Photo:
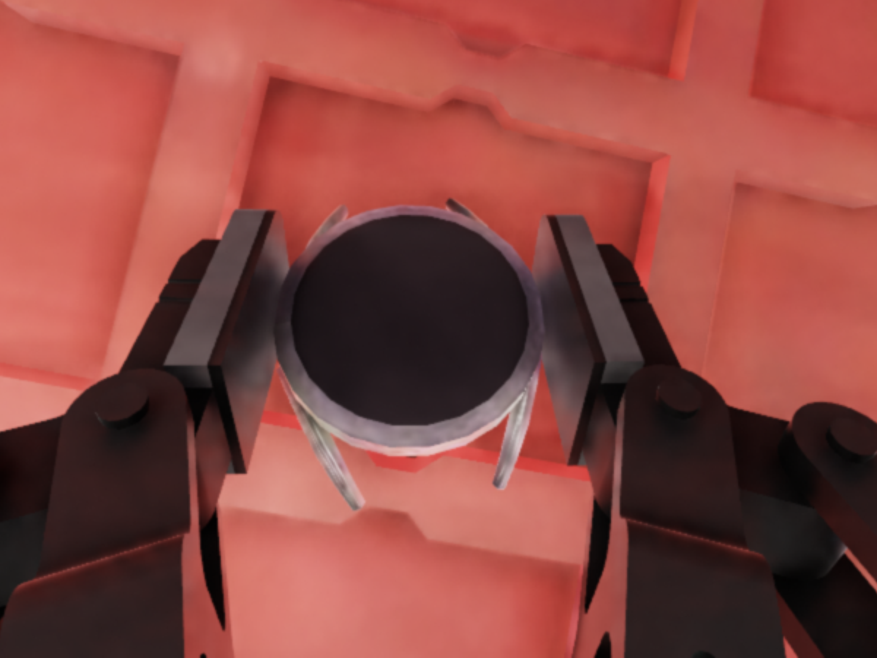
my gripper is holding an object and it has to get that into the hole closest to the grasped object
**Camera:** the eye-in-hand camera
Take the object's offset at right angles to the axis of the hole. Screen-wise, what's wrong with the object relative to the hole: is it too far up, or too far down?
It's too far down on the screen.
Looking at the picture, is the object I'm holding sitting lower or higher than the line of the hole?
lower
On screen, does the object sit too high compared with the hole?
No
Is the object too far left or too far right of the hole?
left
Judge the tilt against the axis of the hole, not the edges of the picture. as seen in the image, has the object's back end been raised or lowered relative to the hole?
it's been raised.
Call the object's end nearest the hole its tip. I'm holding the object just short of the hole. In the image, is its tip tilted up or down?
Down
